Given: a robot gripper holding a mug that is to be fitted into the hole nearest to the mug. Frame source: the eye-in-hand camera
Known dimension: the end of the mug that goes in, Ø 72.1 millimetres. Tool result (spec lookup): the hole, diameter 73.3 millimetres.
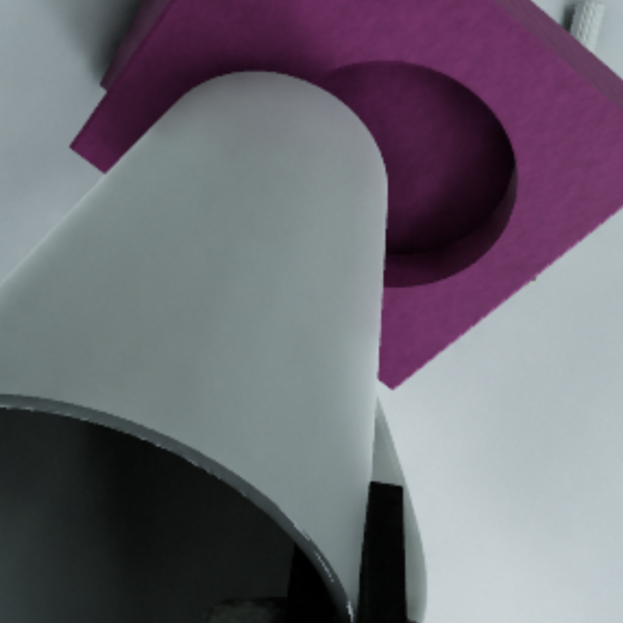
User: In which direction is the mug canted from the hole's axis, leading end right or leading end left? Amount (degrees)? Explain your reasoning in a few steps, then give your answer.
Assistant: Leading end at [267, 181]
50 mm back along its center line: [220, 287]
If it were straight, that would be at [218, 279]
The difference has a component of 4.0 px right
At about 4.21 px/mm, that's 4.0 / 4.21 = 1.0 mm
Its back end leans asin(1.0 / 50) = 1° that way, so its leading end points left
Answer: left, 1 deg
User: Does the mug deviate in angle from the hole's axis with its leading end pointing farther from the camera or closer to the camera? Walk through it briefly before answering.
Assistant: If it were straight, the mug would be seen about 31° from end-on
It's seen about 33° from end-on
Its back end leans 33 - 31 = 2° farther from the camera, so its leading end points closer to the camera
Answer: closer
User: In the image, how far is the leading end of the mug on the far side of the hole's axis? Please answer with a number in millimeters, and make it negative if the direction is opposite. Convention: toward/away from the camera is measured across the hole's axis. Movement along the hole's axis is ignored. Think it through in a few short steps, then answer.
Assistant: Leading end at [267, 181], hole at [385, 181]
Gap along the axis ≈ 4.5 mm
Pushed straight in, it lands at [271, 174]
Its miss has a component of 32.1 px farther from the camera
Scale that way ≈ 2.99 px/mm
Offset = 32.1 / 2.99 = 10.7 mm
Answer: 10.7
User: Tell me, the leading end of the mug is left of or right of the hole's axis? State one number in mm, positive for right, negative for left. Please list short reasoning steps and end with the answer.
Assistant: Leading end at [267, 181], hole at [385, 181]
Gap along the axis ≈ 4.5 mm
Pushed straight in, it lands at [271, 174]
Its miss has a component of 109.7 px left
Scale that way ≈ 3.43 px/mm
Offset = 109.7 / 3.43 = 32.0 mm
Answer: -32.0
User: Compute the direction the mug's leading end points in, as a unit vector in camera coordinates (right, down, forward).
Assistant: [0.20, -0.49, 0.85]
